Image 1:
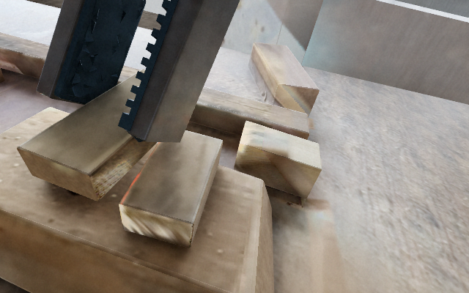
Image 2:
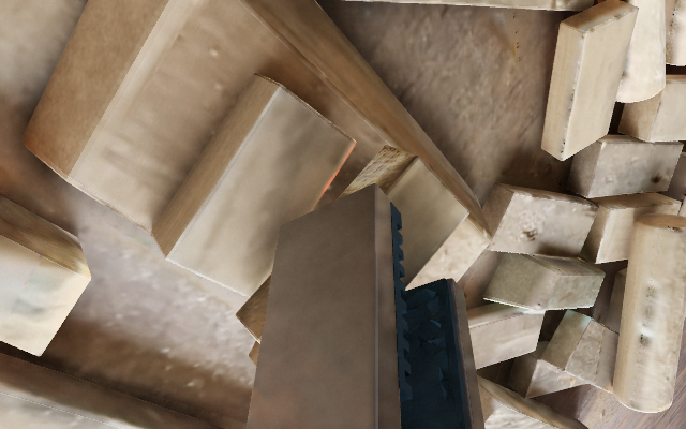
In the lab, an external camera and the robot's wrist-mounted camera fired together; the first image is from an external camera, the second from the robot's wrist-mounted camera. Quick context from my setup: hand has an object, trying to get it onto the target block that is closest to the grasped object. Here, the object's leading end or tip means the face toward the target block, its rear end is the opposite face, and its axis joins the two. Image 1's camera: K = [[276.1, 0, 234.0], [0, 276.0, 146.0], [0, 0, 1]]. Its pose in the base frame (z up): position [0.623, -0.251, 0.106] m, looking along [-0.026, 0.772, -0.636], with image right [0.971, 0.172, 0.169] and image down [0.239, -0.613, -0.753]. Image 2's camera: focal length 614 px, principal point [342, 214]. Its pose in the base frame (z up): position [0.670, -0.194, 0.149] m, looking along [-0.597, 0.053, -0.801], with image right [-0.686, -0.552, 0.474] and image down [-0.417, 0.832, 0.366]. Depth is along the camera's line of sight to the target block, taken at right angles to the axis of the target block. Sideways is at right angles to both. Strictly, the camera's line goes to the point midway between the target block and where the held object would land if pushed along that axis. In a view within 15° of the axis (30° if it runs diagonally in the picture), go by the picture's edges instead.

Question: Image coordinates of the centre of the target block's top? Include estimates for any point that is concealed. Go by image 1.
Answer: [178, 166]
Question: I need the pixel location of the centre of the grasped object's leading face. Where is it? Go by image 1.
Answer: [123, 139]
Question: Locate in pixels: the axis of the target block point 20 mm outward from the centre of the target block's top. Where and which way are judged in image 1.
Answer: [181, 122]
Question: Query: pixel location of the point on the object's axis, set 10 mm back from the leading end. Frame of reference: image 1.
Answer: [119, 117]
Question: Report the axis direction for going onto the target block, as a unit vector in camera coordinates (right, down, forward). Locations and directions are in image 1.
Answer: [-0.17, 0.75, 0.64]
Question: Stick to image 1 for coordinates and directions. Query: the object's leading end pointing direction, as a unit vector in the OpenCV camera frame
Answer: [-0.15, 0.70, 0.70]
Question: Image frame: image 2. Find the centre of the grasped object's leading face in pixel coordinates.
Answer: [341, 251]
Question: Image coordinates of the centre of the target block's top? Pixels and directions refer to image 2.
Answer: [266, 198]
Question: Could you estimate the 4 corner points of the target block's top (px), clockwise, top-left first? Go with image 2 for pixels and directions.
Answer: [280, 81], [361, 141], [254, 302], [162, 261]
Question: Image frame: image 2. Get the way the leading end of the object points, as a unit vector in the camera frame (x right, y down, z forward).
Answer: [-0.52, -0.29, 0.80]
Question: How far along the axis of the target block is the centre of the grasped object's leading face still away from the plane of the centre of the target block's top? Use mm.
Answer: 5 mm
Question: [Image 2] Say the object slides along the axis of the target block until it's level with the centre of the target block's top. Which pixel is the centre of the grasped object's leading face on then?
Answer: [331, 242]
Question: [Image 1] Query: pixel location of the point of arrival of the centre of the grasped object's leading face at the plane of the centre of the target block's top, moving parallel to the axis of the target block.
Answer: [124, 150]
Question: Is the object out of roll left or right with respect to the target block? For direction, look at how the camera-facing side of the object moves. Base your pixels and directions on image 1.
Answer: Left
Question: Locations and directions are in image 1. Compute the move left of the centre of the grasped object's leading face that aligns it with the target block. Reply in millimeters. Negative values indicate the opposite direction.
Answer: -19
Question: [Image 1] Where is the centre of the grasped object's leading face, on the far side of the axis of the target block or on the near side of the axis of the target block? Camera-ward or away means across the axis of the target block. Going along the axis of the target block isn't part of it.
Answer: Far side
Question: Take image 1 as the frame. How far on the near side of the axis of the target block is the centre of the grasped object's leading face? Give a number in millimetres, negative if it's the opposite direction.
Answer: -10
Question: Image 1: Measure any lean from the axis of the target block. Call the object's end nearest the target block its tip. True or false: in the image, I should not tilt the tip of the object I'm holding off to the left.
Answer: False
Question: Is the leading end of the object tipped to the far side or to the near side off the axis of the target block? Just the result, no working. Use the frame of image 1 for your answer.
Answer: Far side
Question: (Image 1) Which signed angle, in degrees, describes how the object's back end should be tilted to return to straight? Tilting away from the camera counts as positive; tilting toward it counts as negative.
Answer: +4.5°
